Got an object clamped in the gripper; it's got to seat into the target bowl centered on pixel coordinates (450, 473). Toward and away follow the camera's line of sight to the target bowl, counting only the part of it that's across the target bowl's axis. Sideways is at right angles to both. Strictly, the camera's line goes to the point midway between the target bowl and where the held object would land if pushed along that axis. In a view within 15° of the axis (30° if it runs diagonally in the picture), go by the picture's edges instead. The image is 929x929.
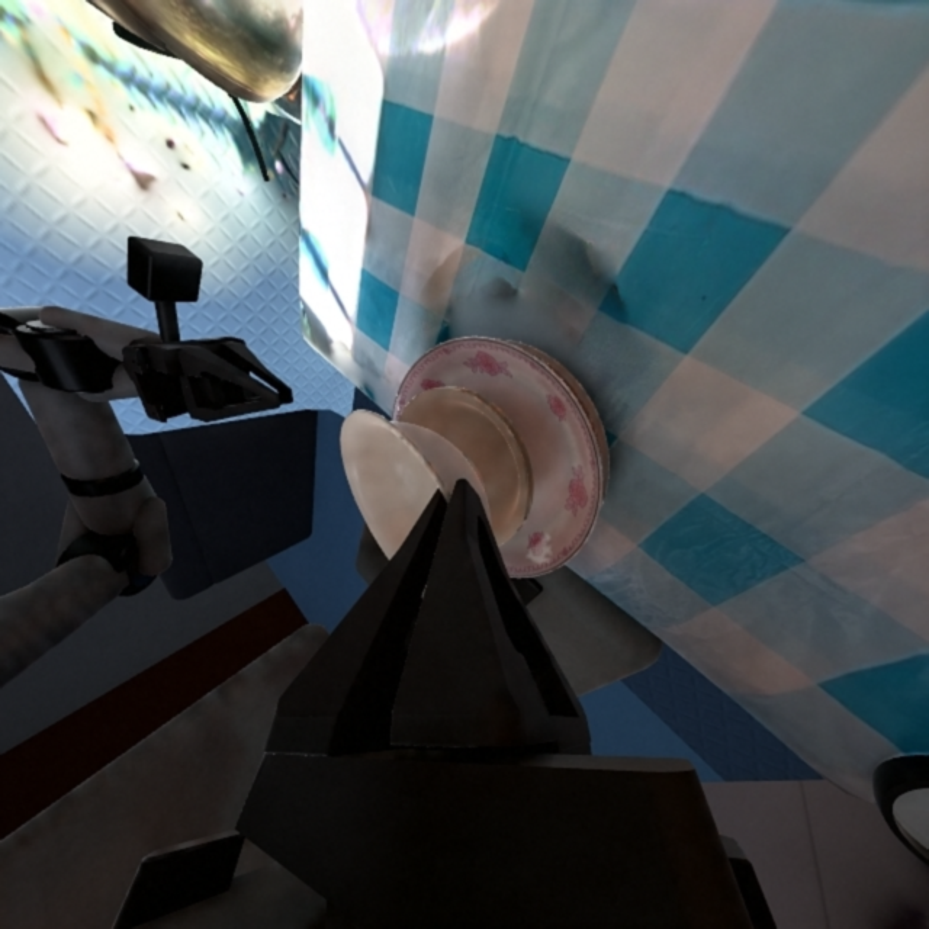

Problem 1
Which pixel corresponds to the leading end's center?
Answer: (457, 482)
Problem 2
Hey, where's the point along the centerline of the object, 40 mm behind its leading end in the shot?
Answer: (402, 515)
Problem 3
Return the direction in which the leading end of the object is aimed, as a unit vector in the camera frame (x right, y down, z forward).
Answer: [0.71, -0.40, 0.58]
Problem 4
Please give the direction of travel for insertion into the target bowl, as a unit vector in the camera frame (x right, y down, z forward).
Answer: [0.61, -0.32, 0.73]
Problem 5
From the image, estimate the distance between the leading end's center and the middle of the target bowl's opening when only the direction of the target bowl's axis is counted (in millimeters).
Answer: 14.1 mm
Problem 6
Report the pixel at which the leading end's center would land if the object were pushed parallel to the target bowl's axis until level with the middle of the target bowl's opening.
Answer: (471, 474)
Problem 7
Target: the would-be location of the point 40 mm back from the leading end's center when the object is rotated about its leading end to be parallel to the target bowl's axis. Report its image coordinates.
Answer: (407, 511)
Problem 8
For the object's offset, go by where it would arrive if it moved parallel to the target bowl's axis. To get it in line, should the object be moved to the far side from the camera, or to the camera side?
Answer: To the far side from the camera, 16.2 mm.
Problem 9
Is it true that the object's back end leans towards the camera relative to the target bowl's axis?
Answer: no
